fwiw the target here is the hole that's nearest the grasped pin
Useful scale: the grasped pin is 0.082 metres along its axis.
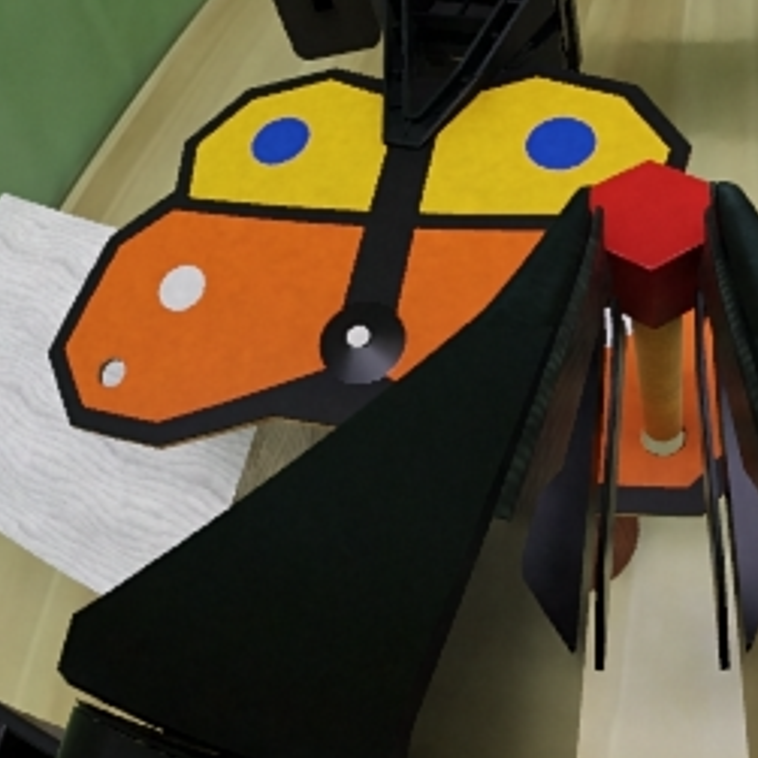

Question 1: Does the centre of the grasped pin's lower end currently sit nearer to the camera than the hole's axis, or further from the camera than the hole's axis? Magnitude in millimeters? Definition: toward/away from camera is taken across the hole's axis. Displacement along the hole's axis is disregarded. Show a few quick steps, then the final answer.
Bottom at [663, 427], hole at [663, 436]
Gap along the axis ≈ 11.4 mm
Pushed straight in, it lands at [663, 442]
Its miss has a component of 6.5 px nearer to the camera
Scale that way ≈ 3.95 px/mm
Offset = 6.5 / 3.95 = 1.6 mm
Answer: 1.6 mm nearer

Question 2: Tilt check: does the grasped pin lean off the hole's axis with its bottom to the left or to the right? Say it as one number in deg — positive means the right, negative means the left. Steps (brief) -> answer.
Bottom at [663, 427]
50 mm back along its center line: [657, 327]
If it were straight, that would be at [661, 327]
The difference has a component of 4.1 px to the left
At about 6.42 px/mm, that's 4.1 / 6.42 = 0.6 mm
Its top leans asin(0.6 / 50) = 1° that way, so its bottom points to the right
Answer: +1
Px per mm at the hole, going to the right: 4.4
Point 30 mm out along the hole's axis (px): [662, 390]
